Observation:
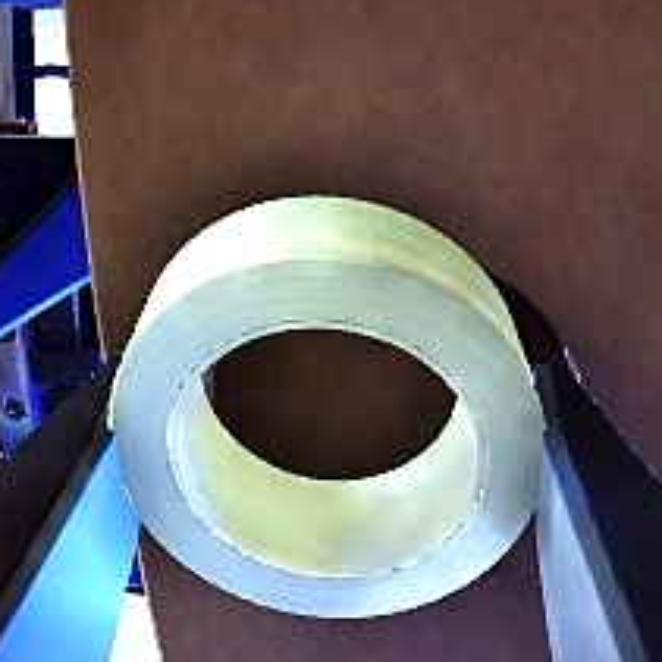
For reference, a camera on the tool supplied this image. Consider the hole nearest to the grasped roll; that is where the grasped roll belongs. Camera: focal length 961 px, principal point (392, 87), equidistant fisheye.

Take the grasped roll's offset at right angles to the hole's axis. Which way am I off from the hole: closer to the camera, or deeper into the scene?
Closer to the camera.
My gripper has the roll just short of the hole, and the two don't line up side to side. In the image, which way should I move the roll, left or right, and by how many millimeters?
Right, 8 mm
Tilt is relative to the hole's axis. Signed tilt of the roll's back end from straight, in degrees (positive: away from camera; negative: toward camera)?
+10°
